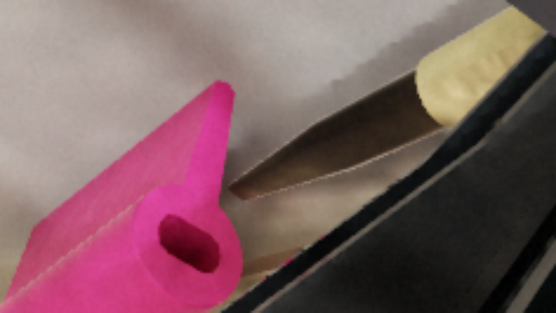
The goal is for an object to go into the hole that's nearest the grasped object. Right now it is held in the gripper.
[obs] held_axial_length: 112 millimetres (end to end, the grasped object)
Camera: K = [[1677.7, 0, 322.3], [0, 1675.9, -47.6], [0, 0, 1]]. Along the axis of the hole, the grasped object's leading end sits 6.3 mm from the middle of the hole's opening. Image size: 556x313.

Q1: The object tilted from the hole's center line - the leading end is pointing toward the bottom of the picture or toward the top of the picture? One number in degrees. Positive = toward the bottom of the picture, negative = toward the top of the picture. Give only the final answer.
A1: -7

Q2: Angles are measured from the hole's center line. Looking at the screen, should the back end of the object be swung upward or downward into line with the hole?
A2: upward

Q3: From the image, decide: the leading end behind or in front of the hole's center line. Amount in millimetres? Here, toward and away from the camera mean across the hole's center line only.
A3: behind, 4.5 mm

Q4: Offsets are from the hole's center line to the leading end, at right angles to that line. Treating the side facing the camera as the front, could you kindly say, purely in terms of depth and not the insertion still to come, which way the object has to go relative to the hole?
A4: Toward the front

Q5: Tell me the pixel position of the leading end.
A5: (237, 192)

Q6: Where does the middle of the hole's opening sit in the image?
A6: (189, 244)

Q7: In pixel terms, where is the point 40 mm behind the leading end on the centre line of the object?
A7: (502, 61)

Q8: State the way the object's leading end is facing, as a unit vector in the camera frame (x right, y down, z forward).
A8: [-0.67, 0.41, 0.62]

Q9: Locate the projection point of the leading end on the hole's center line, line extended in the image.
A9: (222, 220)

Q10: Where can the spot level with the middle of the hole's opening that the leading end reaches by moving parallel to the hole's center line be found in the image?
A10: (205, 215)
